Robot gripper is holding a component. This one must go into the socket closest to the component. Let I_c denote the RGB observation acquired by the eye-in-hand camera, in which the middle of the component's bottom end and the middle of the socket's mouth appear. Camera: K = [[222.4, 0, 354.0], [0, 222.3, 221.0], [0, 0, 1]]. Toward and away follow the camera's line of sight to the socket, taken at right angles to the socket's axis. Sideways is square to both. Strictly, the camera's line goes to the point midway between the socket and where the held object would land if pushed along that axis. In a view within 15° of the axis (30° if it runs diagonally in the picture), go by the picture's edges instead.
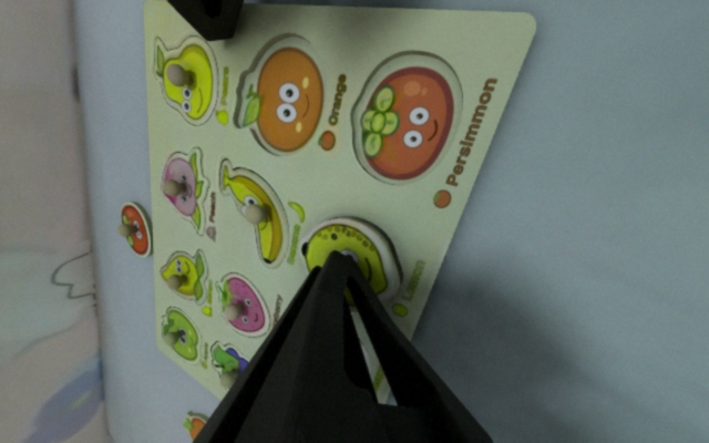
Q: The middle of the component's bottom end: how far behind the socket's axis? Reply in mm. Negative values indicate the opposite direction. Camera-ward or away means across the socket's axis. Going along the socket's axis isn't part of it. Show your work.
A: Leading end at (347, 263), socket at (350, 260)
Gap along the axis ≈ 4.4 mm
Pushed straight in, it lands at (350, 260)
Its miss has a component of 0.2 px away from the viewer
Scale that way ≈ 1.56 px/mm
Offset = 0.2 / 1.56 = 0.1 mm
Answer: 0.1

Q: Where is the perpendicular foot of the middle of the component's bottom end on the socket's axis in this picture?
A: (347, 263)

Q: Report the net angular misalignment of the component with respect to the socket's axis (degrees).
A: 4°
